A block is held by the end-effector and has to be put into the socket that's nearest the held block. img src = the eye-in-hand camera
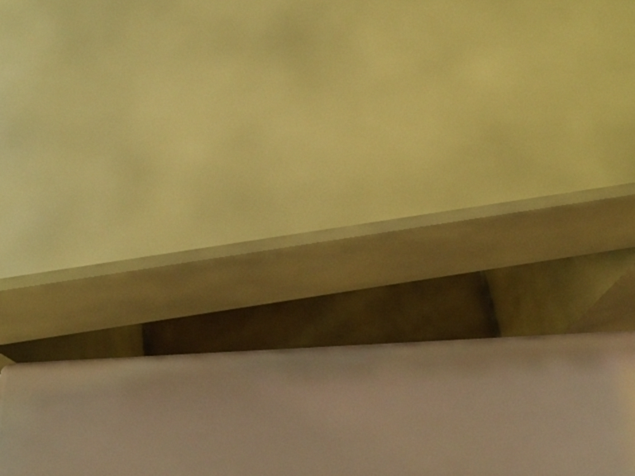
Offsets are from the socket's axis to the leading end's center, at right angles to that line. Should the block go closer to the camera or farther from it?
Farther

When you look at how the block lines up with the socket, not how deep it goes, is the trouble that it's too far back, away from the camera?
No

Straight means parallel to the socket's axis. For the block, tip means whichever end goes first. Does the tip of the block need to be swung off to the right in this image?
No.

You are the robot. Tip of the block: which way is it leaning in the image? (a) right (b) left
a

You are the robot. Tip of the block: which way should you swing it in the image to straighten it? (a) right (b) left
b

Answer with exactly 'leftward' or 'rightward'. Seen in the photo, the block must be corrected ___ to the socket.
rightward

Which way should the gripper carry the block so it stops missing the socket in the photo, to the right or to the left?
It should carry it to the right.
